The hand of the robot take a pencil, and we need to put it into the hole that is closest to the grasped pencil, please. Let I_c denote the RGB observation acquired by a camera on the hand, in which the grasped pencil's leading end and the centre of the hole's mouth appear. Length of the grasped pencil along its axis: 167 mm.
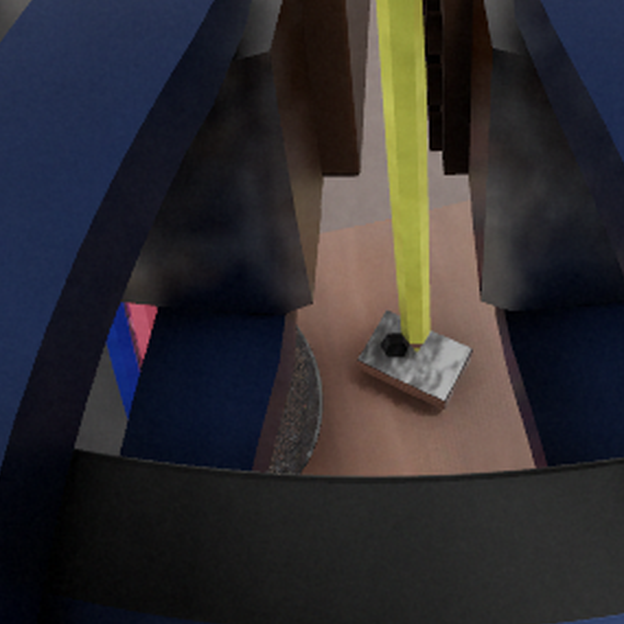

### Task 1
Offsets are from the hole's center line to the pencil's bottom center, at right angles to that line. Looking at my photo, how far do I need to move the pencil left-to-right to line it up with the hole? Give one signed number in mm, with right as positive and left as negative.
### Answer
-6 mm
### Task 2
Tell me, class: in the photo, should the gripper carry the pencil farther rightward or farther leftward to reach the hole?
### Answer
It should carry it farther leftward.
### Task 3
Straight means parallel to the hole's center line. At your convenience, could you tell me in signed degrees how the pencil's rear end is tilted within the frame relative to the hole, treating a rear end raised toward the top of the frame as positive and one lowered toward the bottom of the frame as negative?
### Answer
+12°
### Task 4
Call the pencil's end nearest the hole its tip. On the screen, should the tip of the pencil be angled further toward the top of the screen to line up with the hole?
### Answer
Yes
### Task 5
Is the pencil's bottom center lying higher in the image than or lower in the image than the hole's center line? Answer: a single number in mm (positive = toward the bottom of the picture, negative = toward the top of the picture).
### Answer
2
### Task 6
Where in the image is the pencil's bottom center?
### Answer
(416, 349)
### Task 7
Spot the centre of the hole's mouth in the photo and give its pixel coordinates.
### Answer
(395, 345)
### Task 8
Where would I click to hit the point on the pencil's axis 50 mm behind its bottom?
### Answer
(412, 266)
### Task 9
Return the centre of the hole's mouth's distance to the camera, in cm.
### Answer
23.3 cm
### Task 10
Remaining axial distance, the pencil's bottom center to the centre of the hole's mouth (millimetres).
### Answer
Unclear when looking along the axis: probably 0 to 11 mm. A look from the side would settle it.
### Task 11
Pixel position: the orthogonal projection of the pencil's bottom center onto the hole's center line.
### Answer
(394, 342)
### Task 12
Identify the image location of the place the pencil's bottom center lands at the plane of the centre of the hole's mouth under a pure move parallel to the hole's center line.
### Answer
(417, 352)
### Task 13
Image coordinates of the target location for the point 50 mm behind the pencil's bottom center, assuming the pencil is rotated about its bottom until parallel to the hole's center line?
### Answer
(411, 308)
